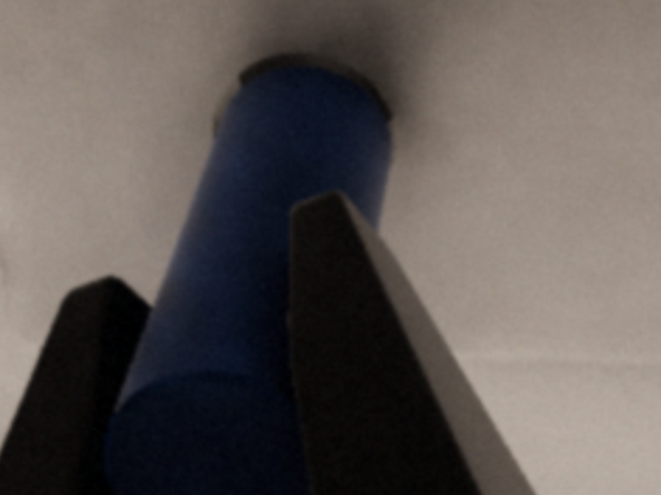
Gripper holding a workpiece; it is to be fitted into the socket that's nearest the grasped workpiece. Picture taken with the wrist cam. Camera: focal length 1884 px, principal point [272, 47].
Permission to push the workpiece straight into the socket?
Yes. It's lined up and straight, so push it straight in.
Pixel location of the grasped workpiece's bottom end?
[305, 142]
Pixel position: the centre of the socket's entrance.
[304, 136]
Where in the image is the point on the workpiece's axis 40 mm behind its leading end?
[237, 395]
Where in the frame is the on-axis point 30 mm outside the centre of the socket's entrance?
[254, 313]
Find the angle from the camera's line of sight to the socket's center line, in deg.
28.6°
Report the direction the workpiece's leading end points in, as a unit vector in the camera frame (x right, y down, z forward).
[0.14, -0.41, 0.90]
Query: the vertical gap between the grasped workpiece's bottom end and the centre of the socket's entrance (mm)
1 mm
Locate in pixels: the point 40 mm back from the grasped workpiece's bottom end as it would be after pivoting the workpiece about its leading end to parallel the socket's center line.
[234, 397]
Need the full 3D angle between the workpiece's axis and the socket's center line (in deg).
0.4°
